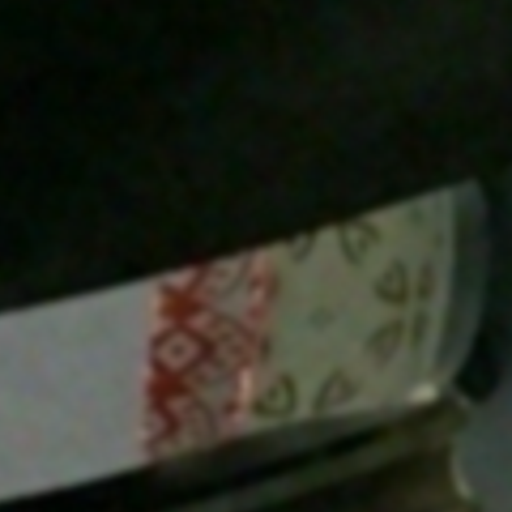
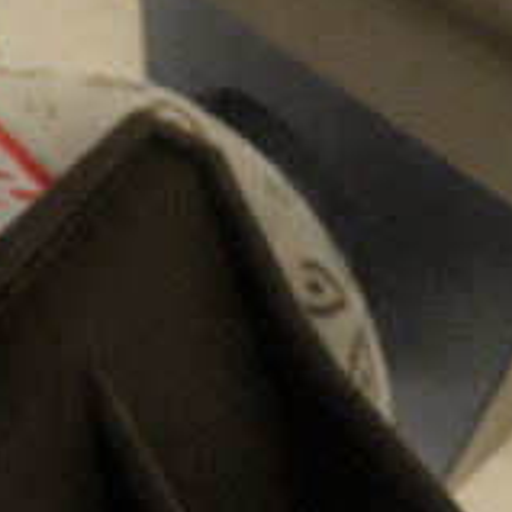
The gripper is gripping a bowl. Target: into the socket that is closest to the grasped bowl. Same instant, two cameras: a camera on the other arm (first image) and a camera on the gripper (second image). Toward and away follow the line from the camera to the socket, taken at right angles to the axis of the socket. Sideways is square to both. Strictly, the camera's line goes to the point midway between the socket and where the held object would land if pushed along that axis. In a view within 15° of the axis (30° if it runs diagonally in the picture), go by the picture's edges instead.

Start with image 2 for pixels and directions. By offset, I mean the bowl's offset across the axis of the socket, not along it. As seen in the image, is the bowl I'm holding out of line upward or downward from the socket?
downward

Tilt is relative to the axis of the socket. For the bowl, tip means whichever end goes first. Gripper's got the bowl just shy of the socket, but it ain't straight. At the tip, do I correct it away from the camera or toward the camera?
Toward

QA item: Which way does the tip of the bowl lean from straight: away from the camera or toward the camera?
The tip leans 11.0° away from the camera.

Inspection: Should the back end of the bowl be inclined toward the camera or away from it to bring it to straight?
The back end should be inclined 11.0° away from the camera.
